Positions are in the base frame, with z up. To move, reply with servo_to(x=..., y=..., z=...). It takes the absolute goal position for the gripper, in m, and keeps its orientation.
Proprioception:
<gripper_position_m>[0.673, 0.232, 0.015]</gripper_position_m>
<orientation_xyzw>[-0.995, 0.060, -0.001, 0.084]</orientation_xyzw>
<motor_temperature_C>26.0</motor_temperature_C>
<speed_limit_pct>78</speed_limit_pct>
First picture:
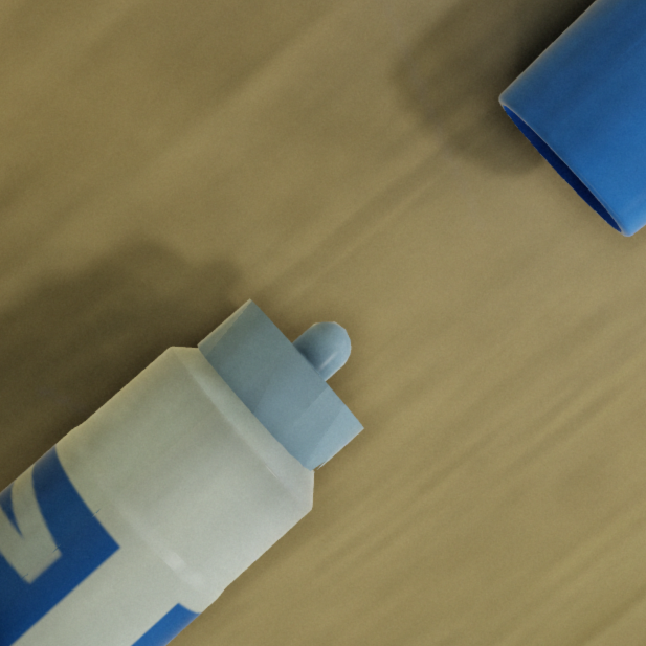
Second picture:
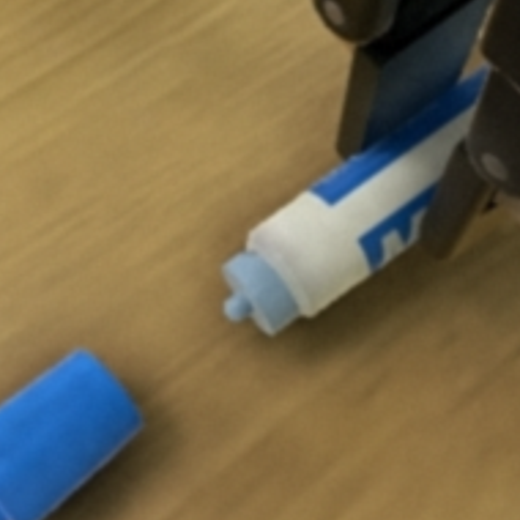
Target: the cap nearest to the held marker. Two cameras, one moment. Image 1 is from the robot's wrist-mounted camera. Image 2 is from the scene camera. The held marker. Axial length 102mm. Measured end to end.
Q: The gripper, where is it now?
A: [0.673, 0.232, 0.015]
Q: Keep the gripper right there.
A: servo_to(x=0.673, y=0.232, z=0.015)
